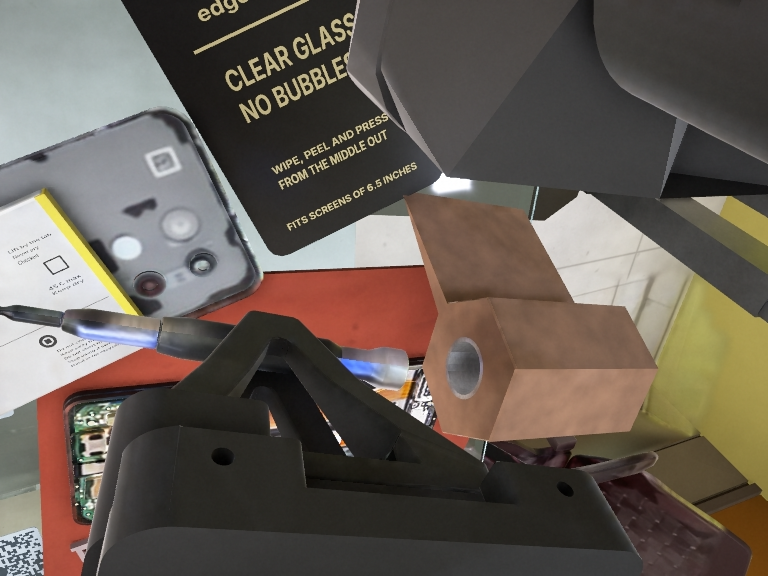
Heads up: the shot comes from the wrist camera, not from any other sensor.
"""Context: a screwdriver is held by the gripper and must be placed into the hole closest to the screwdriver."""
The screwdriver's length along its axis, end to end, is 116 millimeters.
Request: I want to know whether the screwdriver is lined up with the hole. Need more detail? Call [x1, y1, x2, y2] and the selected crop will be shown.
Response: [330, 260, 510, 440]
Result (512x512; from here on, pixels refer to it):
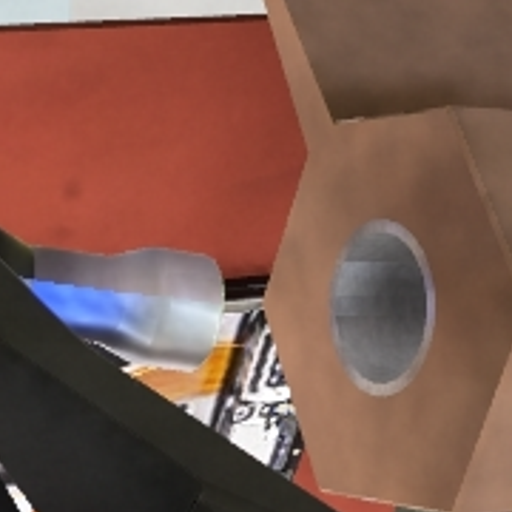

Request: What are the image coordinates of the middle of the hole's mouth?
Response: [379, 307]

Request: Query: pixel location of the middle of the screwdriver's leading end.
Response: [200, 313]

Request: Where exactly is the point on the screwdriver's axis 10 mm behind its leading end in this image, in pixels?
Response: [110, 300]

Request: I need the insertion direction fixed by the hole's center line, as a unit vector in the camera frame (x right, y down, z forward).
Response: [0.87, 0.06, 0.48]

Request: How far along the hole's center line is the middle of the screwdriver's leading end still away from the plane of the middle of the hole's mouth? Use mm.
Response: 21 mm

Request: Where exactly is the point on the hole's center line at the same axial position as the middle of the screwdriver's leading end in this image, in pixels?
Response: [211, 307]

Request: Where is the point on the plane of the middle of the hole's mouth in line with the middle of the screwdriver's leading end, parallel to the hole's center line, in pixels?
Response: [367, 312]

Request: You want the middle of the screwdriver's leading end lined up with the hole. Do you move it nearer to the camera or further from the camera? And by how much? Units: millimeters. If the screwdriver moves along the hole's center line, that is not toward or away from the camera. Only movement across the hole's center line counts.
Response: 2 mm nearer

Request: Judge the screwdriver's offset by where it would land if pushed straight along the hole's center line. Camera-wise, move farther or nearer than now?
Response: Nearer

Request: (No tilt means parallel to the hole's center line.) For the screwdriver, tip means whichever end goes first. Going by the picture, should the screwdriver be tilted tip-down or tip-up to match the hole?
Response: tip-up

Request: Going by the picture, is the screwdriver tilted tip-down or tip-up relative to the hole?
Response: tip-down

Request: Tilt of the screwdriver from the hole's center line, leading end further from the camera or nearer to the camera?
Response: Nearer
